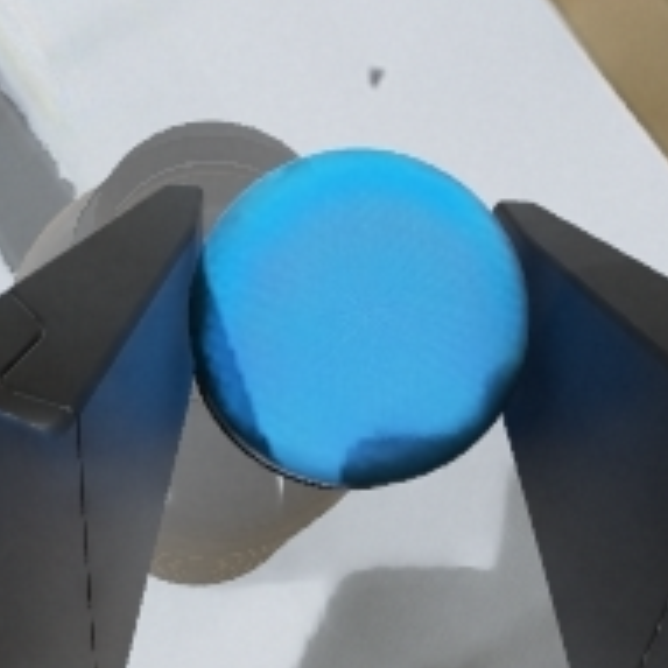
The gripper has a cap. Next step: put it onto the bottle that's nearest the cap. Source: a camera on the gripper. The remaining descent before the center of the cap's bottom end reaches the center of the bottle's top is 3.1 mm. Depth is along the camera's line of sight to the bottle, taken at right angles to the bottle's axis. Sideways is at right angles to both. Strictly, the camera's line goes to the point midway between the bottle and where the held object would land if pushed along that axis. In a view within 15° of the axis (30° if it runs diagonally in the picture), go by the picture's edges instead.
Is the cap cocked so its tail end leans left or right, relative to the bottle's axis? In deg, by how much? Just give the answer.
1° left

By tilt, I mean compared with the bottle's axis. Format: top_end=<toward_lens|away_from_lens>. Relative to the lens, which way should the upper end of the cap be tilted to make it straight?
top_end=away_from_lens

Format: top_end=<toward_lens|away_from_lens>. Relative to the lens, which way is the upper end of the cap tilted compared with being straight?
top_end=toward_lens

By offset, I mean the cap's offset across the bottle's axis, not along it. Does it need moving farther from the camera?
Yes.
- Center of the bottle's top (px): (215, 229)
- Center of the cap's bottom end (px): (344, 335)
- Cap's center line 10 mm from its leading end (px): (357, 321)
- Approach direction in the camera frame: [-0.11, 0.41, 0.90]
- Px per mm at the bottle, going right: 9.3
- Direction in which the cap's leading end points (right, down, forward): [-0.05, 0.34, 0.94]
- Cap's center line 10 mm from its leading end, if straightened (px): (363, 312)
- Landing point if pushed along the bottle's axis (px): (338, 341)
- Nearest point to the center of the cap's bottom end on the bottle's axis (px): (216, 220)
